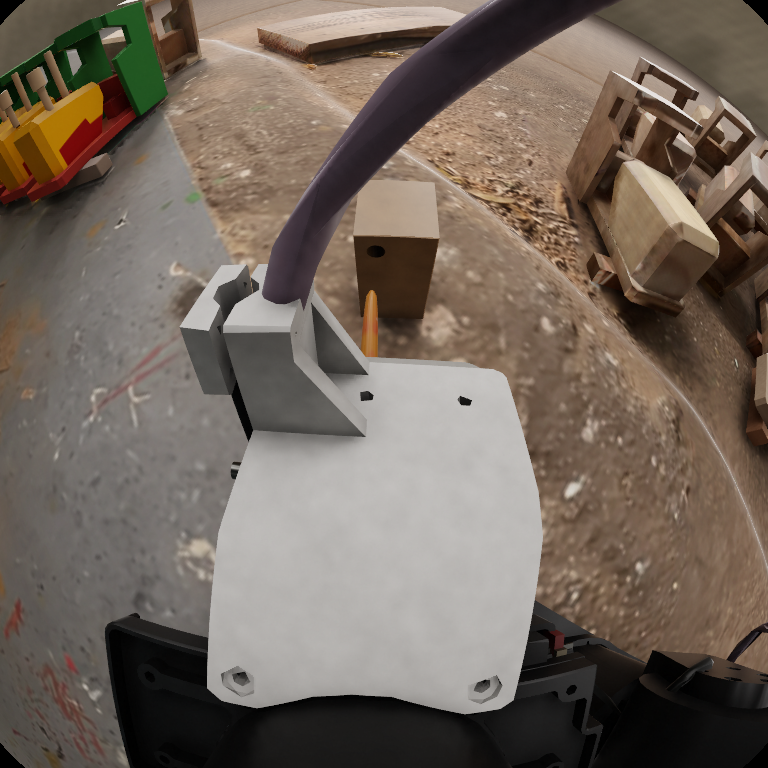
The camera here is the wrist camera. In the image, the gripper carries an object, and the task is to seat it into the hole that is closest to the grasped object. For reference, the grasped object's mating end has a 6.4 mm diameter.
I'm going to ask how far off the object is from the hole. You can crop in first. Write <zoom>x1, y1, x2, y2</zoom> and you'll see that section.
<zoom>310, 220, 440, 350</zoom>
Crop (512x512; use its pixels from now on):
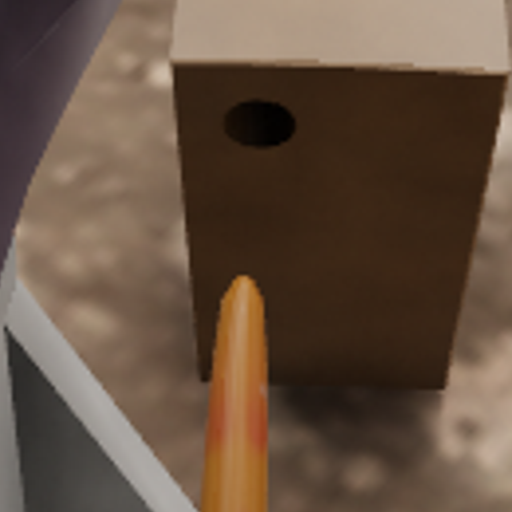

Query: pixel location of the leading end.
[243, 280]

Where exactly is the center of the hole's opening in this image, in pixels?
[259, 124]

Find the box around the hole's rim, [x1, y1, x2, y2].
[222, 100, 296, 148]

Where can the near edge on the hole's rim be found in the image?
[260, 100]

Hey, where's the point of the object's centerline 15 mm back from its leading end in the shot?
[237, 407]

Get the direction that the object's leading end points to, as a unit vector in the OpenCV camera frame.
[0.03, -0.98, 0.19]

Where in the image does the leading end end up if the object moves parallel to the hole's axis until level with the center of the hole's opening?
[252, 135]

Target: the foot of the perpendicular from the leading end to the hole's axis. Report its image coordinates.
[251, 270]

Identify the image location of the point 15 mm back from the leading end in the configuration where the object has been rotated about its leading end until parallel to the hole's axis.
[237, 397]

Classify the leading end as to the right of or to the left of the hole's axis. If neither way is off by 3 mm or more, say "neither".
neither

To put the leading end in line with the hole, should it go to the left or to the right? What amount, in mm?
1 mm right

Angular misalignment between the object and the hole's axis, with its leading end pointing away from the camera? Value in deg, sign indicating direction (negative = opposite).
-9

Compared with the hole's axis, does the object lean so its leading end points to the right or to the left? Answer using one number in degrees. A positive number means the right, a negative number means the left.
0

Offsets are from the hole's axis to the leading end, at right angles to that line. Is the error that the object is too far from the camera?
Yes

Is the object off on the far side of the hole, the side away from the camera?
Yes
